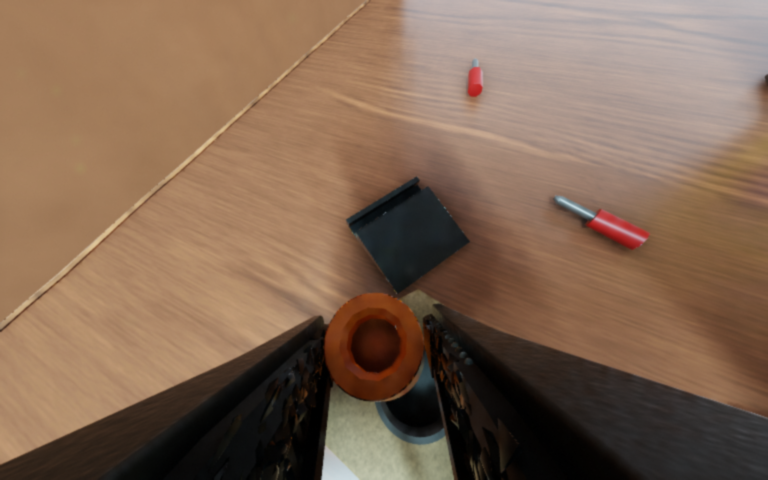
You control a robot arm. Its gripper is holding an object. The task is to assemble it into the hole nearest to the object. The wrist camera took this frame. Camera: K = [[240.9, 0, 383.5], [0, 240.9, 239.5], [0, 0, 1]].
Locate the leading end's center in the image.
(382, 350)

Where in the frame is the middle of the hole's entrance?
(417, 388)

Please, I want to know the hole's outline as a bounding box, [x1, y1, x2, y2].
[378, 346, 456, 437]

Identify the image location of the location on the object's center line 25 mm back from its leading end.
(374, 342)

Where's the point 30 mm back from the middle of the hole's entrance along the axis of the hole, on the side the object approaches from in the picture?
(420, 396)

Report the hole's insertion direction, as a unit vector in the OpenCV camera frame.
[0.08, 0.46, 0.88]

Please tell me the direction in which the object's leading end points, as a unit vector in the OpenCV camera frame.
[0.07, 0.48, 0.88]

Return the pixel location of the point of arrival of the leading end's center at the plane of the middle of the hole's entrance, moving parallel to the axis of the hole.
(386, 353)

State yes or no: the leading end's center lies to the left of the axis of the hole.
Yes

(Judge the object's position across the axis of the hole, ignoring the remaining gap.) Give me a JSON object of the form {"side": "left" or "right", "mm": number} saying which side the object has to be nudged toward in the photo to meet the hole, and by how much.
{"side": "right", "mm": 12.2}

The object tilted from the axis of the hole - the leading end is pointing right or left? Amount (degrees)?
Left, 1°

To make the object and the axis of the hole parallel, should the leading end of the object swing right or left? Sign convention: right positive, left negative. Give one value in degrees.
1

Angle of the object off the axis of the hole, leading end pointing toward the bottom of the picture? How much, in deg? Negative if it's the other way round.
1

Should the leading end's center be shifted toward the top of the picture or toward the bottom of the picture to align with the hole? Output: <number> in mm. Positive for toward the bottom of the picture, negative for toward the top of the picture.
12.8

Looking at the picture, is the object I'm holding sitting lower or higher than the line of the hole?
higher
